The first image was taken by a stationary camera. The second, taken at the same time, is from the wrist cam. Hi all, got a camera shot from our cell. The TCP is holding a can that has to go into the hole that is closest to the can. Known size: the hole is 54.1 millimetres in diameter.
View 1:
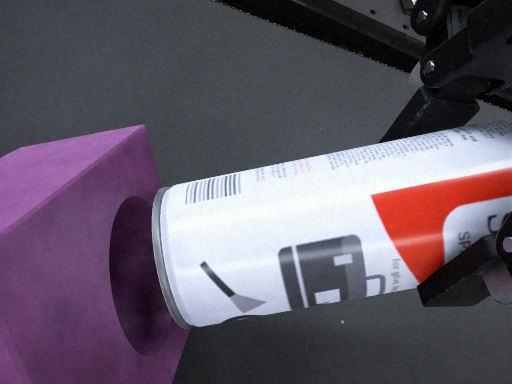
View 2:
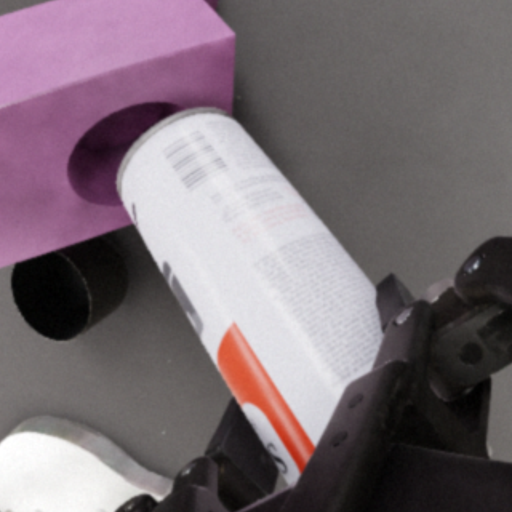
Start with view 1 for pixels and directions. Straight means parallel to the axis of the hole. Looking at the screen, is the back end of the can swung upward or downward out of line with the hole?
upward
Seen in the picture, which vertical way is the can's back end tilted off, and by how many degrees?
Up, 3°
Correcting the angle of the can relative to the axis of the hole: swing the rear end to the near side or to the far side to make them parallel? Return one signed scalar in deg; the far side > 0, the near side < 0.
-4
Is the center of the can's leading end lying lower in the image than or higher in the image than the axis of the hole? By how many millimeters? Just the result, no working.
4.3 mm higher
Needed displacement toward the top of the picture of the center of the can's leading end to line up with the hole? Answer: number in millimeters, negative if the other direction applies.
-4.3
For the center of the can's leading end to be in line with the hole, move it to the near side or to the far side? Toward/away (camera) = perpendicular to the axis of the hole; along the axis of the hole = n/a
Near side
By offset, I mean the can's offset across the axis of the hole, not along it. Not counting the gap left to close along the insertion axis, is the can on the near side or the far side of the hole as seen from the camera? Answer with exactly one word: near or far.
far
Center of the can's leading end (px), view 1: (175, 257)
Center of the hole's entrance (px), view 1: (146, 273)
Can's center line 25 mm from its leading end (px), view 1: (241, 244)
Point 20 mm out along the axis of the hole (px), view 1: (202, 265)
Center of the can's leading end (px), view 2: (179, 161)
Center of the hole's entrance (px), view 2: (137, 158)
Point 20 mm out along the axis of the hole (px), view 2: (156, 197)
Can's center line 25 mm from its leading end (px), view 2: (212, 209)
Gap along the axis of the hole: 6.1 mm
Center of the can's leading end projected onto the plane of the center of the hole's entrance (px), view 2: (173, 150)
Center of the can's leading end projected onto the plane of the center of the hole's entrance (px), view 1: (159, 259)
